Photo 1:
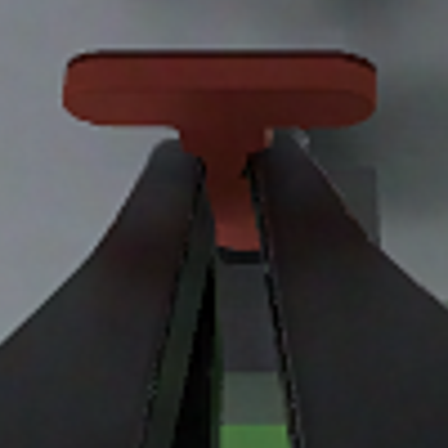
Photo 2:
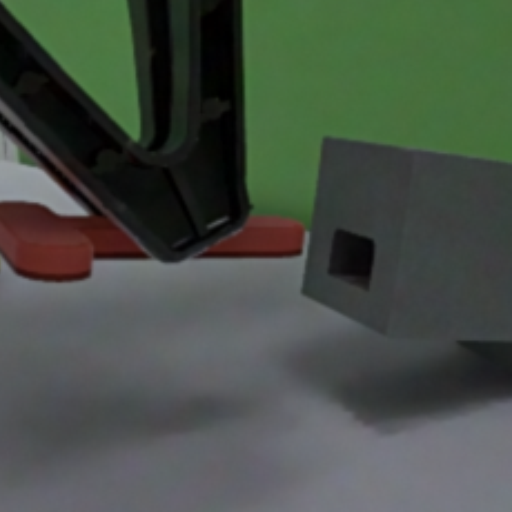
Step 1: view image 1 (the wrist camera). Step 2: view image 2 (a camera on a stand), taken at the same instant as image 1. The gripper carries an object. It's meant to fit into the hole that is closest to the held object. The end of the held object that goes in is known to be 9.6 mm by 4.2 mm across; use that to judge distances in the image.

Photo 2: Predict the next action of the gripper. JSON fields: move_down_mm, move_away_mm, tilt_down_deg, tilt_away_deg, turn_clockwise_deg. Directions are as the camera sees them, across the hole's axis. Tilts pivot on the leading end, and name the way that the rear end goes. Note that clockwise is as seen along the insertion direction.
{"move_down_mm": 2.7, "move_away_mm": 2.6, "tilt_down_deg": -5, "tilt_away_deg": 0, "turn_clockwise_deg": -3}
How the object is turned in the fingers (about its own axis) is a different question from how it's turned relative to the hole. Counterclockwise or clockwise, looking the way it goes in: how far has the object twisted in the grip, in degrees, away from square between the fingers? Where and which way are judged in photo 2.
clockwise, 7 degrees
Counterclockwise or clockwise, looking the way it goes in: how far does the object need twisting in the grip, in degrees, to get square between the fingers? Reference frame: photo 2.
counterclockwise, 7 degrees
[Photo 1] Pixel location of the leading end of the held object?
[245, 235]
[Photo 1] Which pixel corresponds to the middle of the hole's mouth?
[267, 235]
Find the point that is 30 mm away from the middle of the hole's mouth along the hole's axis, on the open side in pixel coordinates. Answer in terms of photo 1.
[253, 156]
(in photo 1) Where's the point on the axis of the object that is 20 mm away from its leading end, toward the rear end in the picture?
[231, 168]
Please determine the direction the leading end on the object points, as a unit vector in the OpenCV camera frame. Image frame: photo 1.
[0.09, 0.58, 0.81]
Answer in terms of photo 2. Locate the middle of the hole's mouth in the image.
[351, 258]
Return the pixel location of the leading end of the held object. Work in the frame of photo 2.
[300, 235]
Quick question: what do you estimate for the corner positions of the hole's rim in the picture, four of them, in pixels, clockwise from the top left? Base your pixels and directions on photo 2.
[334, 226], [376, 240], [368, 291], [327, 274]
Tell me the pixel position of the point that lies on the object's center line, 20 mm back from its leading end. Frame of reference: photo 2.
[171, 236]
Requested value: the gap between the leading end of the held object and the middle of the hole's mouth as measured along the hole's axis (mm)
10
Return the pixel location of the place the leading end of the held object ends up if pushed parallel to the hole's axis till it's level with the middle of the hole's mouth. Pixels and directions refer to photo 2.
[361, 240]
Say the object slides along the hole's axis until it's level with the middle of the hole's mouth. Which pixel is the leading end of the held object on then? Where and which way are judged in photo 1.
[250, 258]
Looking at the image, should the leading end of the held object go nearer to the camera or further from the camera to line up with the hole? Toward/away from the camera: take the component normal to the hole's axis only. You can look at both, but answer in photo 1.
Further
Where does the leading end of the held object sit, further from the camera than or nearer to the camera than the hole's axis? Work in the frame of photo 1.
Nearer
